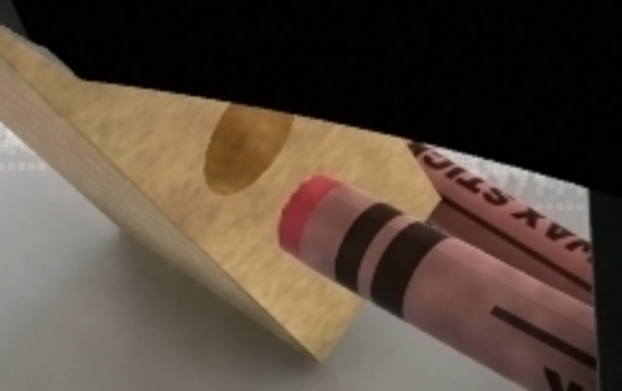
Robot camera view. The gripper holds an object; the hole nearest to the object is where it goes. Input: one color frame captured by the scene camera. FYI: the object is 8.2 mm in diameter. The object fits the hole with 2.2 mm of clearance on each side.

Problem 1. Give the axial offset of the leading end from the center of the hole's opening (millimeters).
7.1 mm

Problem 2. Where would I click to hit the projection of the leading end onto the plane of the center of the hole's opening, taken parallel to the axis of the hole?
(244, 176)

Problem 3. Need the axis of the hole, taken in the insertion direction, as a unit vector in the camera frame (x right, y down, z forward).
[-0.64, -0.45, 0.63]

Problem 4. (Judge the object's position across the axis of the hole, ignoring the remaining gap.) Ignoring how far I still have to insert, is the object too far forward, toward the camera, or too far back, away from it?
It's too far back.

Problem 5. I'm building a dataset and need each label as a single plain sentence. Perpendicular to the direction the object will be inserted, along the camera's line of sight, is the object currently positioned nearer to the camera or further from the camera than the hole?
It is positioned further from the camera.

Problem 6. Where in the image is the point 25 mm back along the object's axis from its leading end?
(549, 344)

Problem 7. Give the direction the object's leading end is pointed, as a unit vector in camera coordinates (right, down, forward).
[-0.64, -0.40, 0.65]

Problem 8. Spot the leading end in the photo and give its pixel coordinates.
(302, 212)

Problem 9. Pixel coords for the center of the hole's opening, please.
(251, 135)
